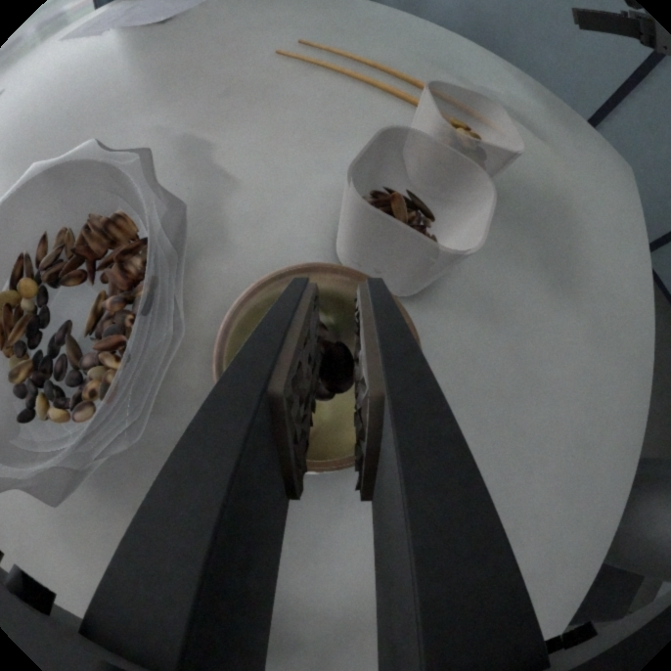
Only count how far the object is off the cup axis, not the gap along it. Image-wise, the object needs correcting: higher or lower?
Higher

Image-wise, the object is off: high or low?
Low

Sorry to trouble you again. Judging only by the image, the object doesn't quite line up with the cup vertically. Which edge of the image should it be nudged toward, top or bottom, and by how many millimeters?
Top, 2.2 mm

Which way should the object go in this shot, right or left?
It should go left.

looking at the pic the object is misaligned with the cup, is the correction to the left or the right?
to the left
